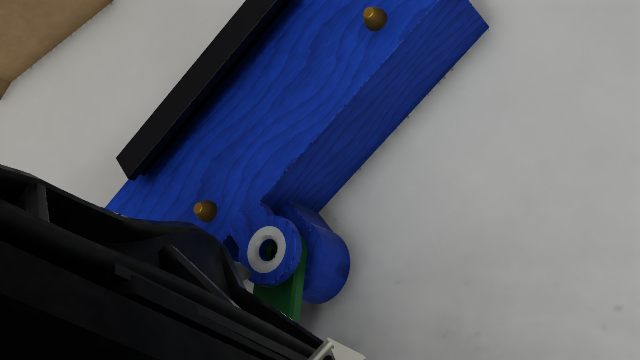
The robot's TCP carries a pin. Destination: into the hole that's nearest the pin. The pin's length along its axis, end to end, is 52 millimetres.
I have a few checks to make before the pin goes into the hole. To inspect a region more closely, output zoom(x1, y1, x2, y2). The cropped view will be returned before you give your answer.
zoom(180, 220, 320, 360)
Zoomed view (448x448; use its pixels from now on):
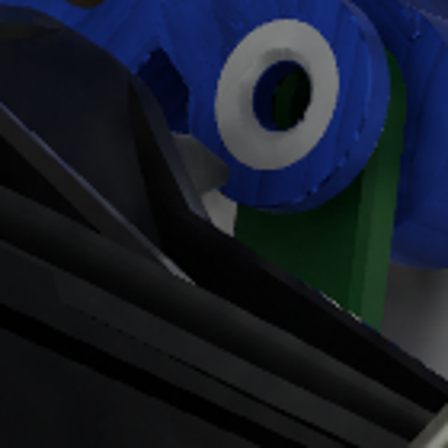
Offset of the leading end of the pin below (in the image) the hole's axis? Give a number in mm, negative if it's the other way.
9.5
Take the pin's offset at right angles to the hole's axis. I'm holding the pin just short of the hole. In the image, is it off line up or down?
down
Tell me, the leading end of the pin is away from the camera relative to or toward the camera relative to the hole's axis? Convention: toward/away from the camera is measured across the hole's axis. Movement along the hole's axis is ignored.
away
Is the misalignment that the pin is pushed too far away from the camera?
Yes
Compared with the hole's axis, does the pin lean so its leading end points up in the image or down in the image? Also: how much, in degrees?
up, 5°
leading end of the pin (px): [221, 174]
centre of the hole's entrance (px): [275, 94]
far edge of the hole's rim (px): [245, 85]
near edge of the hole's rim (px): [306, 103]
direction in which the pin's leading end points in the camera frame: [0.51, 0.19, 0.84]
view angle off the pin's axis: 37°
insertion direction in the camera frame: [0.54, 0.28, 0.79]
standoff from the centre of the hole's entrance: 2.8 mm
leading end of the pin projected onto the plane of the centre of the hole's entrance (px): [237, 178]
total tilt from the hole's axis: 6°
